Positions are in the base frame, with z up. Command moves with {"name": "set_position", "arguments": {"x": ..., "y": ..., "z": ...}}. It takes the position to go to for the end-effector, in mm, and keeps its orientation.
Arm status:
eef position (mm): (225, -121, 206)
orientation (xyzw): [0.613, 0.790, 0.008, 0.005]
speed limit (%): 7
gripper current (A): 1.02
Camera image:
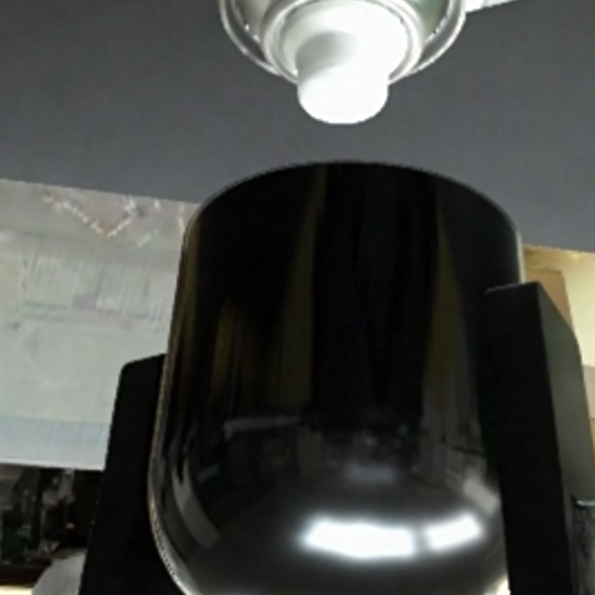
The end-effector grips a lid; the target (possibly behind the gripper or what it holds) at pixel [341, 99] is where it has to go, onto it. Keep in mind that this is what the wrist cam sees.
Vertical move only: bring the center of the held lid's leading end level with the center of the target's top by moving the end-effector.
{"name": "set_position", "arguments": {"x": 225, "y": -121, "z": 170}}
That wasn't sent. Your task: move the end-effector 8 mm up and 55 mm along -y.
{"name": "set_position", "arguments": {"x": 225, "y": -176, "z": 214}}
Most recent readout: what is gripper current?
1.02 A
